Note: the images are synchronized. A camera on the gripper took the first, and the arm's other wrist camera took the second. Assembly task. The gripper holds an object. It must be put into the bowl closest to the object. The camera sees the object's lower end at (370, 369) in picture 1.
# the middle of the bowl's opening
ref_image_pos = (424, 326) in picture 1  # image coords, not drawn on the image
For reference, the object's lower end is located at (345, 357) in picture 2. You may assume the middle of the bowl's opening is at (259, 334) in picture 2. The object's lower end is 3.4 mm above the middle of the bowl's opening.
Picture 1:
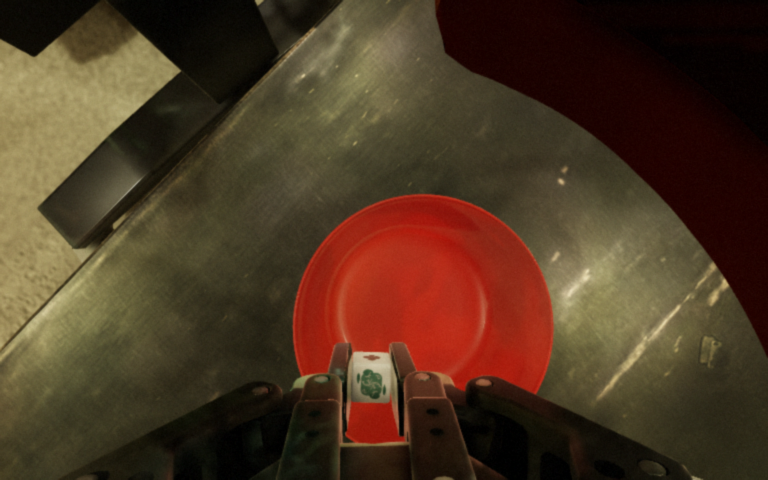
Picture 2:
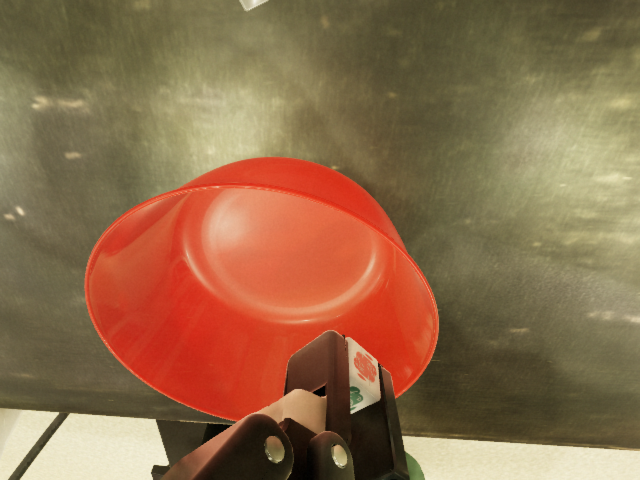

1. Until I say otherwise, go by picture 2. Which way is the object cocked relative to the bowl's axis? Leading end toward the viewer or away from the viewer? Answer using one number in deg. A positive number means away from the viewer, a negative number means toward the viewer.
3

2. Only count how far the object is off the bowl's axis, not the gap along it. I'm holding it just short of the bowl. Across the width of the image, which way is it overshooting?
To the right.

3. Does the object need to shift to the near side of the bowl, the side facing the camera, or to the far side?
near

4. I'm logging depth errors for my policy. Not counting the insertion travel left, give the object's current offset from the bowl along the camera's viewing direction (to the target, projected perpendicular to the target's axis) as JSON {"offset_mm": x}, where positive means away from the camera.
{"offset_mm": 1.3}

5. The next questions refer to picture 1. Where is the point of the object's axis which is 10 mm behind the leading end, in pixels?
(370, 378)

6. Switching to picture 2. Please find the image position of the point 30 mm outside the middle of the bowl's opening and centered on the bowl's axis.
(239, 416)

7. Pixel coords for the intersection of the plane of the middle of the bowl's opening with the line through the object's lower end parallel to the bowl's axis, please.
(346, 349)

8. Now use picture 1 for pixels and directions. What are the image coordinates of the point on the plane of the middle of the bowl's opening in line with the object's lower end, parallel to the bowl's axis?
(370, 367)
